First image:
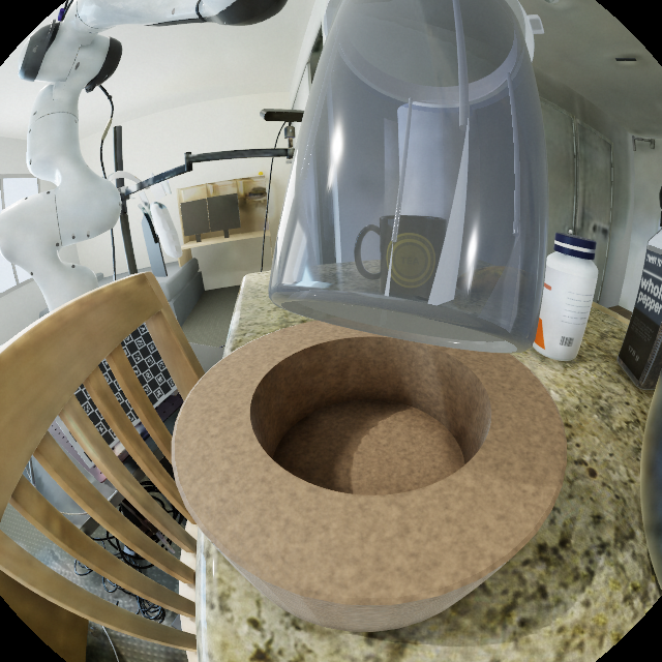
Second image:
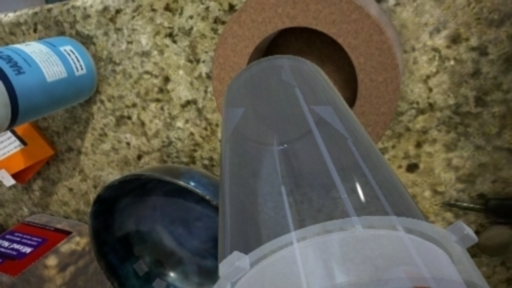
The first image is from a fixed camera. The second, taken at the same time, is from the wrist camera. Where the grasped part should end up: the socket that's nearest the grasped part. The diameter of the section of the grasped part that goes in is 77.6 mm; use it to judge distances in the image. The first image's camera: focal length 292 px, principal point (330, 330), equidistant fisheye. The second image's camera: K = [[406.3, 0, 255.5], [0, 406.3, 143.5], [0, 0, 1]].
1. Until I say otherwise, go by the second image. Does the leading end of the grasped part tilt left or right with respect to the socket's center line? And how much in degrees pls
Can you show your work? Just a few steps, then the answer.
Leading end at (277, 104)
50 mm back along its center line: (292, 154)
If it were straight, that would be at (249, 130)
The difference has a component of 39.0 px right
At about 1.75 px/mm, that's 39.0 / 1.75 = 22.3 mm
Its back end leans asin(22.3 / 50) = 26° that way, so its leading end points left
=> Left, 26°
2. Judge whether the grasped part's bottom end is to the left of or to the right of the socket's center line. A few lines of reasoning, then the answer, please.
Leading end at (277, 104), socket at (298, 86)
Gap along the axis ≈ 25.1 mm
Pushed straight in, it lands at (288, 93)
Its miss has a component of 10.0 px left
Scale that way ≈ 1.39 px/mm
Offset = 10.0 / 1.39 = 7.2 mm
=> Left
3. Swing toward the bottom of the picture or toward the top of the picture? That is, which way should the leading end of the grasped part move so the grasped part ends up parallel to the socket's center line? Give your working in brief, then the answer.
Leading end at (277, 104)
50 mm back along its center line: (292, 154)
If it were straight, that would be at (249, 130)
The difference has a component of 23.3 px toward the bottom of the picture
At about 1.68 px/mm, that's 23.3 / 1.68 = 13.9 mm
Its back end leans asin(13.9 / 50) = 16° that way, so its leading end points toward the top of the picture
=> Down
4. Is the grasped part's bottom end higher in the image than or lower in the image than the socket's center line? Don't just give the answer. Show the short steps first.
Leading end at (277, 104), socket at (298, 86)
Gap along the axis ≈ 25.1 mm
Pushed straight in, it lands at (288, 93)
Its miss has a component of 8.2 px toward the bottom of the picture
Scale that way ≈ 1.39 px/mm
Offset = 8.2 / 1.39 = 5.9 mm
=> Lower
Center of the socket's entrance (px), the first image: (371, 391)
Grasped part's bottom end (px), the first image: (398, 331)
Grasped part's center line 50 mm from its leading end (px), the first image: (421, 176)
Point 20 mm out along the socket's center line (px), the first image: (372, 337)
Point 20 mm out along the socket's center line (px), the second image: (290, 94)
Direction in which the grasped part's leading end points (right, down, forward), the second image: [-0.13, -0.63, 0.77]
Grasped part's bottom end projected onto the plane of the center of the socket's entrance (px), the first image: (393, 402)
